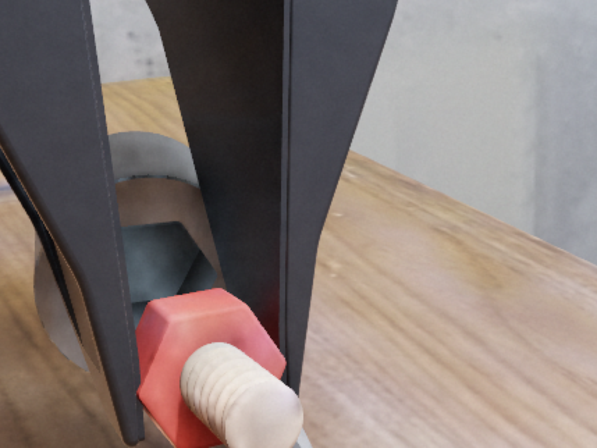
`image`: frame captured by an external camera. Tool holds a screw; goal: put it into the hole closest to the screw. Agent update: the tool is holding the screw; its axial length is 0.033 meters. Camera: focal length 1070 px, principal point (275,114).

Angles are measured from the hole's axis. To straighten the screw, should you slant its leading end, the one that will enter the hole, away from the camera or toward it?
toward
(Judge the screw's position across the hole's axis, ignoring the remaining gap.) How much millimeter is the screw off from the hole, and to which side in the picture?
3.6 mm to the right
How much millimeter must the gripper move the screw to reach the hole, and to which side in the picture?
3.6 mm to the left
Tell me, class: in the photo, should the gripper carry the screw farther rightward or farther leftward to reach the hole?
It should carry it farther leftward.
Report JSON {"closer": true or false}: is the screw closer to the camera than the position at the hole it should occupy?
{"closer": false}
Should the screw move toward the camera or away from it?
toward
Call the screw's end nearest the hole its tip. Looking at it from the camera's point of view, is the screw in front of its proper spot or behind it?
behind
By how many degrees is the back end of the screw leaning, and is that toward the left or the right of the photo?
13.1°, toward the right.
